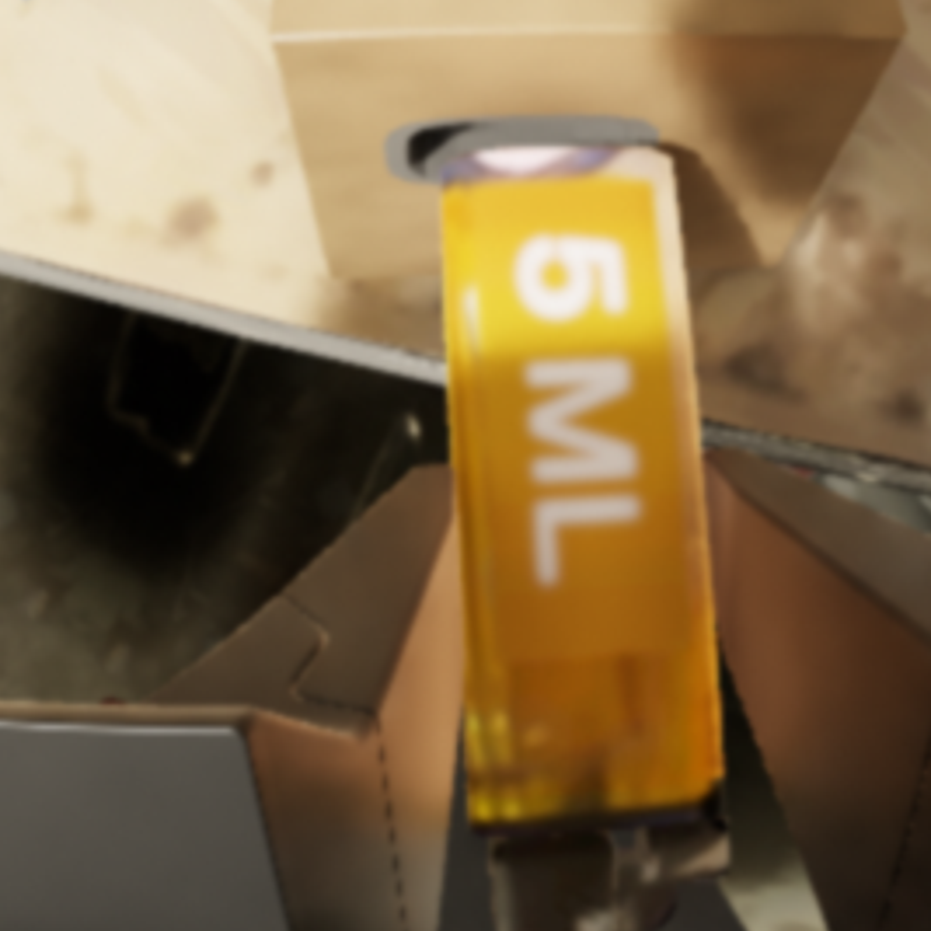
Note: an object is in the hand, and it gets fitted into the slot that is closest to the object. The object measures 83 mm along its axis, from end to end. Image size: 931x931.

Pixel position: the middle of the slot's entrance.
(521, 151)

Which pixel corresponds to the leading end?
(555, 164)

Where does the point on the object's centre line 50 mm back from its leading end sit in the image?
(585, 620)

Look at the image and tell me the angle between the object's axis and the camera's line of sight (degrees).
67.0°

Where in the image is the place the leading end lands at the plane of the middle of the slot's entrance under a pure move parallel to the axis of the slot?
(551, 121)

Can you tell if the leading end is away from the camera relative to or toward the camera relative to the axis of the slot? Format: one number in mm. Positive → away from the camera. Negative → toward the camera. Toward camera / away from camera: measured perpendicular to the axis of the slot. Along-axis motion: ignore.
-6

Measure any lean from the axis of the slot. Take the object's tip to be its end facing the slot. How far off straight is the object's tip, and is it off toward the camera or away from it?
7.9°, toward the camera
